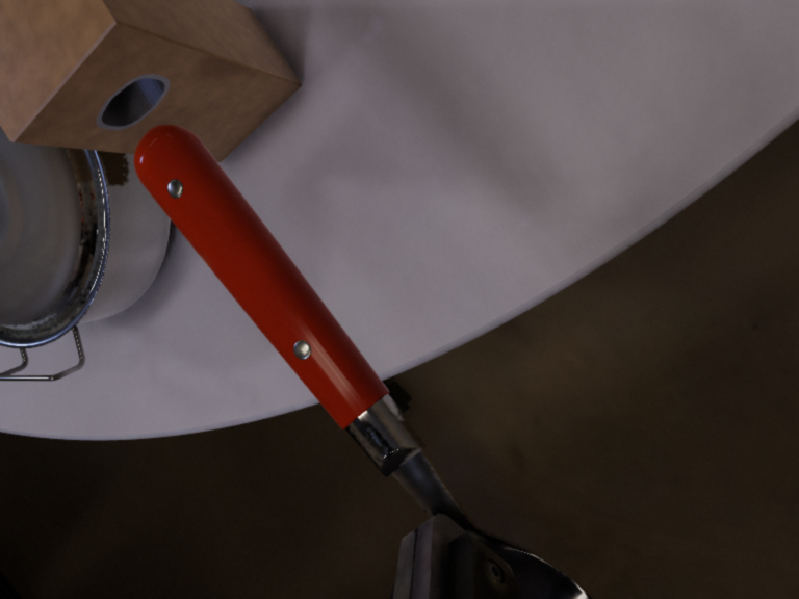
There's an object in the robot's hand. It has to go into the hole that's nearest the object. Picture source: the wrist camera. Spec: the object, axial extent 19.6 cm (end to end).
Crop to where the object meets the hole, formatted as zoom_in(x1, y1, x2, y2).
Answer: zoom_in(20, 0, 480, 460)
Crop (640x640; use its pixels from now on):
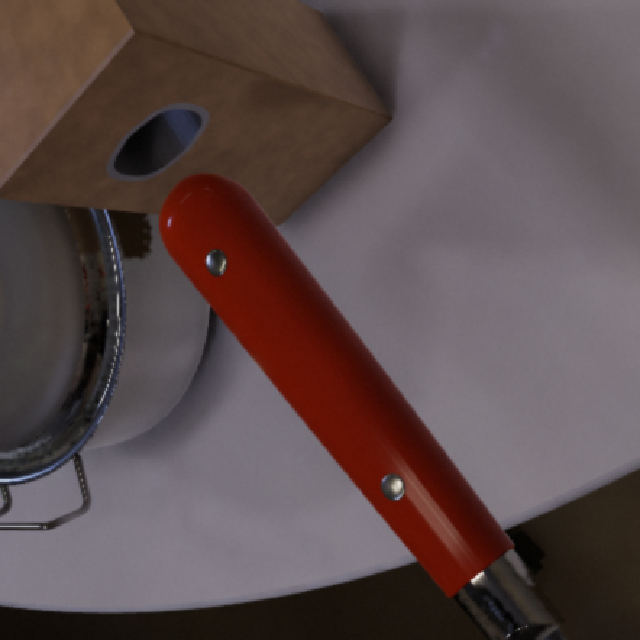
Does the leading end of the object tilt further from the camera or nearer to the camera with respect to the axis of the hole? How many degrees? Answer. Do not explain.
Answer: 3.2 degrees further
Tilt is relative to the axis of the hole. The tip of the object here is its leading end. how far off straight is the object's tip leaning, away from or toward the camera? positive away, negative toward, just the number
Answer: +3.2°
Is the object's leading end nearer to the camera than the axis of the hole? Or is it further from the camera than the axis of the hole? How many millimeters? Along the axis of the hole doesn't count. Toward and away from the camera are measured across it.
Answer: 8.2 mm nearer
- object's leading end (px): [181, 187]
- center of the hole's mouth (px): [158, 143]
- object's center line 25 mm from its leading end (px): [263, 291]
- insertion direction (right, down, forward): [-0.55, -0.83, 0.09]
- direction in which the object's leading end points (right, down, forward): [-0.63, -0.77, 0.13]
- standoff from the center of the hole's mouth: 14.3 mm
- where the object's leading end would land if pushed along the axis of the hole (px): [140, 124]
